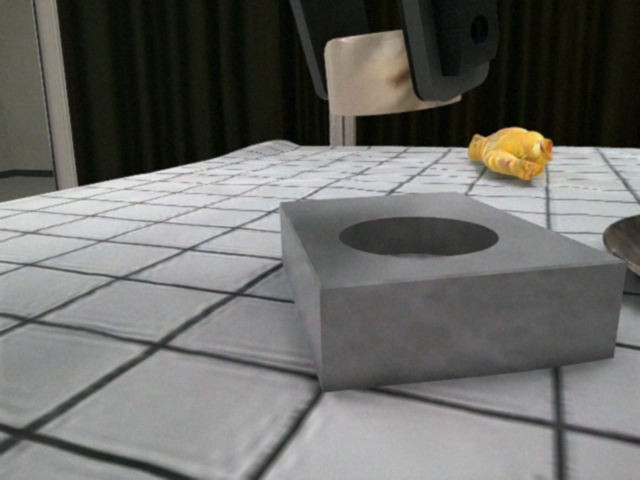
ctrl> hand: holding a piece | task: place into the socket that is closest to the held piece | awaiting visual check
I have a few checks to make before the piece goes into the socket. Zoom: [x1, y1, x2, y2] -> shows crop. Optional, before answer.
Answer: [140, 0, 520, 380]
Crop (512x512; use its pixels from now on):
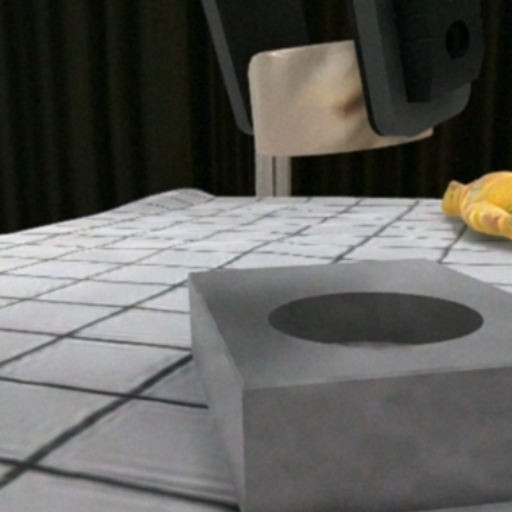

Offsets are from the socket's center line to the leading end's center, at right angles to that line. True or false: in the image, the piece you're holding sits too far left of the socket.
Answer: True

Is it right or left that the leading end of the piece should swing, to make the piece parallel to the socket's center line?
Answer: Left

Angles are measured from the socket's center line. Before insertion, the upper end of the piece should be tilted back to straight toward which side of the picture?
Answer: Right

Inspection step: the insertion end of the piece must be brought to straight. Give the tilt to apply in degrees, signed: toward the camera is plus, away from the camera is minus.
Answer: 6°

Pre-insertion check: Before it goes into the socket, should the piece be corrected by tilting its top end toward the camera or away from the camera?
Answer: Its top end should be tilted 6° away from the camera.

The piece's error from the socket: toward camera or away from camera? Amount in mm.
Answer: Away from camera, 21 mm.

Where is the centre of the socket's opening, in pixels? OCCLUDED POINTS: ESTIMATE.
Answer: (372, 315)

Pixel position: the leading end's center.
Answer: (342, 141)

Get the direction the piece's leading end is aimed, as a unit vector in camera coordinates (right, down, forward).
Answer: [0.12, 0.93, 0.35]

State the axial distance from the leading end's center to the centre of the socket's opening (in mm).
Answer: 34 mm

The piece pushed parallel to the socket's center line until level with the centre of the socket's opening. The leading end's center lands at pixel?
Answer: (341, 291)

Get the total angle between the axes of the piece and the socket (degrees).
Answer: 7°
